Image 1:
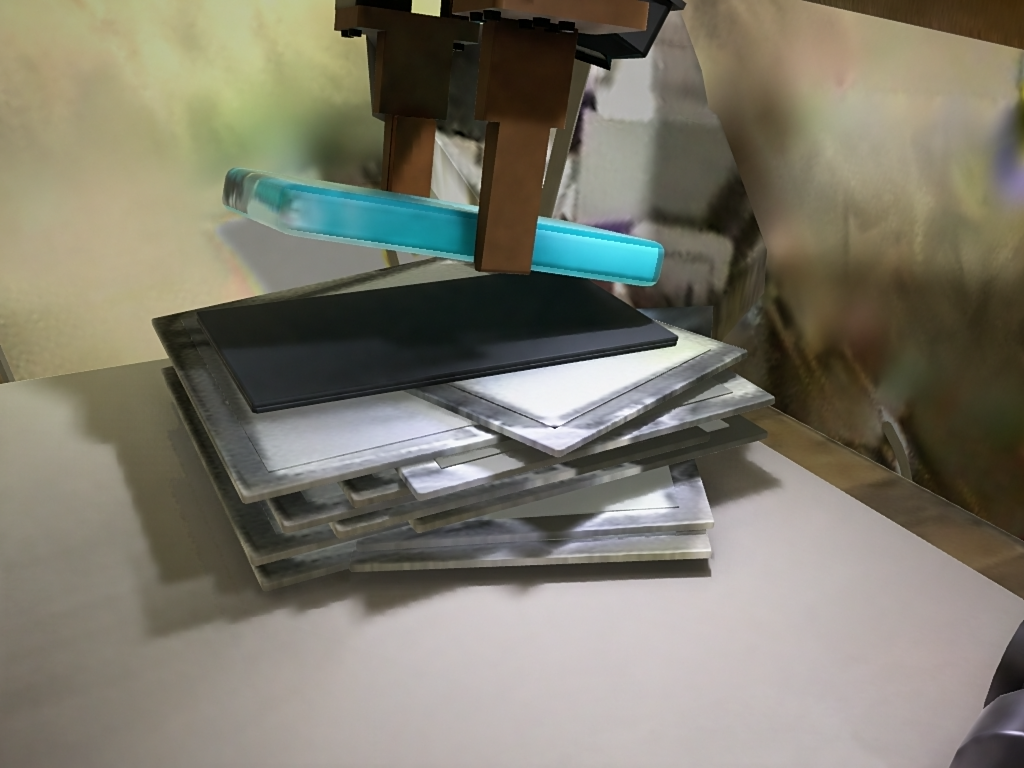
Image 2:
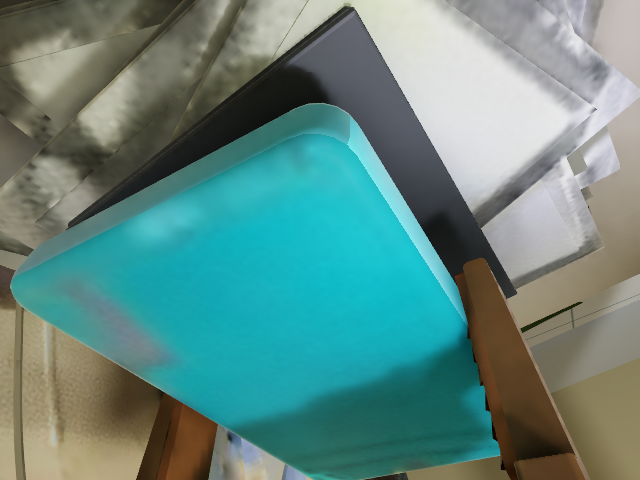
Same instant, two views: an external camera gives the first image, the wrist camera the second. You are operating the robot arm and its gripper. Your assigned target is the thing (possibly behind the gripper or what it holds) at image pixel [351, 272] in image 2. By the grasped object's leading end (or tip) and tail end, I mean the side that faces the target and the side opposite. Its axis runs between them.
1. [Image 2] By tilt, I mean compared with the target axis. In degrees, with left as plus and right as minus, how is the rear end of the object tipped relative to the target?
+14°
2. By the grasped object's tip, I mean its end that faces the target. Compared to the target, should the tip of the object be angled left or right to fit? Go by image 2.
Left.
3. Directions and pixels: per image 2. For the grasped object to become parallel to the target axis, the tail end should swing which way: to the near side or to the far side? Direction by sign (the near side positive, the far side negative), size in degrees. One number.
-10
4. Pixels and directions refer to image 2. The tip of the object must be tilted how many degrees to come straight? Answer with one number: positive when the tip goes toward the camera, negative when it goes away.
+10°
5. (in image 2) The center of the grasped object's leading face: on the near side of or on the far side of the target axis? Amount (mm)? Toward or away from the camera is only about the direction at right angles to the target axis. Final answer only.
near side, 2.0 mm
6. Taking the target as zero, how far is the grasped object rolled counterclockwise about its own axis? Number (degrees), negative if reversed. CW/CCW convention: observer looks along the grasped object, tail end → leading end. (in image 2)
-1
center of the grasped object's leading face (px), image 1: (441,248)
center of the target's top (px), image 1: (432,323)
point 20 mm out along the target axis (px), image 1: (431,251)
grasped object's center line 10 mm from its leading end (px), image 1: (447,211)
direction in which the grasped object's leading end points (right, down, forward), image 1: [-0.17, 0.97, 0.16]
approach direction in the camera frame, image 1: [-0.01, 0.92, 0.39]
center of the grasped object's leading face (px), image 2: (323,340)
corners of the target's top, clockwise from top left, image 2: (59,235), (356,4), (519,294), (349,373)
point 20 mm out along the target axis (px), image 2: (373,340)
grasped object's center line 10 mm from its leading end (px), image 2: (321,379)
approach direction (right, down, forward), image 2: [-0.21, -0.75, 0.63]
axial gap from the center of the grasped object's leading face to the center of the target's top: 17.5 mm
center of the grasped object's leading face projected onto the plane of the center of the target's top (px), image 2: (309,280)
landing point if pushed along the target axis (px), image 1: (441,308)
